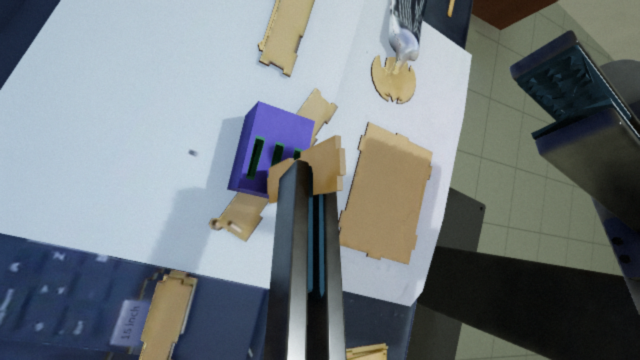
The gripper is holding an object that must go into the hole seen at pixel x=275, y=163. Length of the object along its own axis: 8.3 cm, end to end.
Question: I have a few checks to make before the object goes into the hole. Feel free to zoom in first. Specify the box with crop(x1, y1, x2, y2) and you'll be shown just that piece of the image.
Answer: crop(200, 90, 350, 240)
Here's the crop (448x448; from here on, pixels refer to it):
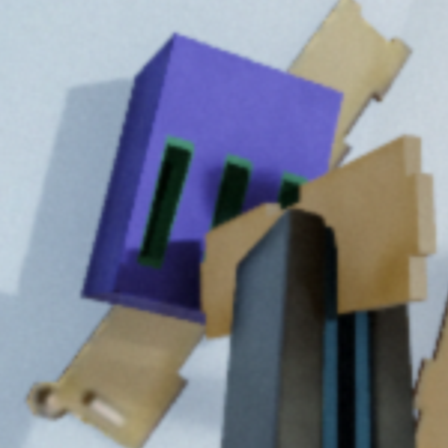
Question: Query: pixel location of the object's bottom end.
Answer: [207, 287]
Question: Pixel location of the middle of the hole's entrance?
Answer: [226, 219]
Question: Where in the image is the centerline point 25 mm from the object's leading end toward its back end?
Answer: [253, 272]
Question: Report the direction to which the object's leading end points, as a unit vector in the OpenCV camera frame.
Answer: [-0.46, 0.13, 0.88]
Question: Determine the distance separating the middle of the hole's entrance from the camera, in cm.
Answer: 19.8 cm
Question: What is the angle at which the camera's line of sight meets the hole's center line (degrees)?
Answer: 19°
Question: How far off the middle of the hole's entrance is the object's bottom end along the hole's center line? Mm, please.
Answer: 2.7 mm
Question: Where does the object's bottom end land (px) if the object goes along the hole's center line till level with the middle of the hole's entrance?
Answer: [203, 288]
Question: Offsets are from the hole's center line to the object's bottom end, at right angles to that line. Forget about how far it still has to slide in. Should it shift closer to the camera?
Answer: No
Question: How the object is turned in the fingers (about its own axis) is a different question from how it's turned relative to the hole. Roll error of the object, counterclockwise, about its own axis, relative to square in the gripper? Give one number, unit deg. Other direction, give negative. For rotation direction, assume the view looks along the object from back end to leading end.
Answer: 12
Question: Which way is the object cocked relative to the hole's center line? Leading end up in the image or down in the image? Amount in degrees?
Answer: down, 3°
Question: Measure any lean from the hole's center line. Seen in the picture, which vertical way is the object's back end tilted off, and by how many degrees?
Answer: Up, 3°
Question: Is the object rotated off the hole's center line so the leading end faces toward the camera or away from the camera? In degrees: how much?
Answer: toward, 3°
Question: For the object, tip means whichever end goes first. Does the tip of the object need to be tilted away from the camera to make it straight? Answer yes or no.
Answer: yes
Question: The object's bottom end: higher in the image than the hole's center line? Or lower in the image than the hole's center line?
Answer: lower
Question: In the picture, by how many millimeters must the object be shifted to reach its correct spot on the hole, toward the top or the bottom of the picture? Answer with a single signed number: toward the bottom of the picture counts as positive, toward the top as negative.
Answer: -12.5 mm
